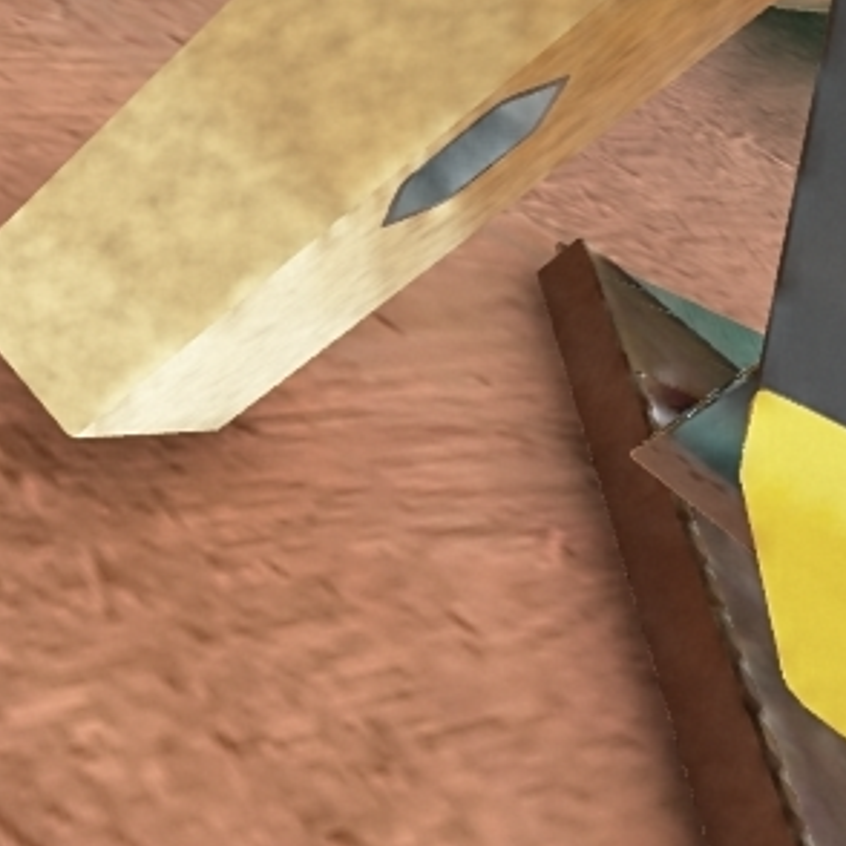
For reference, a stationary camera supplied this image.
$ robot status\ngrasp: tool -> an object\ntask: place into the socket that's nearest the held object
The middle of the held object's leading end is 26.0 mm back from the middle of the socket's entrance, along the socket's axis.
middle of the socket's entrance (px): (471, 155)

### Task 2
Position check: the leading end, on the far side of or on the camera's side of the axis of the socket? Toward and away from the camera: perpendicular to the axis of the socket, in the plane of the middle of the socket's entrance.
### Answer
camera's side

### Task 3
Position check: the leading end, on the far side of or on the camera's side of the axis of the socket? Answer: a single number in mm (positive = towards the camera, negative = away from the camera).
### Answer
10.1

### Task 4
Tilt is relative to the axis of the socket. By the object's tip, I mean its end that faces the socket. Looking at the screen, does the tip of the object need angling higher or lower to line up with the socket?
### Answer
Higher

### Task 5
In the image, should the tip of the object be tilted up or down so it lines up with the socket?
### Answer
up
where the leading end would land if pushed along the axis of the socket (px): (416, 162)
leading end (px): (705, 399)

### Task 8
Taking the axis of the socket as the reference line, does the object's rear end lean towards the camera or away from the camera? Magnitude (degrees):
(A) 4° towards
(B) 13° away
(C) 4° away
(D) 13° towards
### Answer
C

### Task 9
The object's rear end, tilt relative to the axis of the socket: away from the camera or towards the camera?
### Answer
away
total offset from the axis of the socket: 10.6 mm
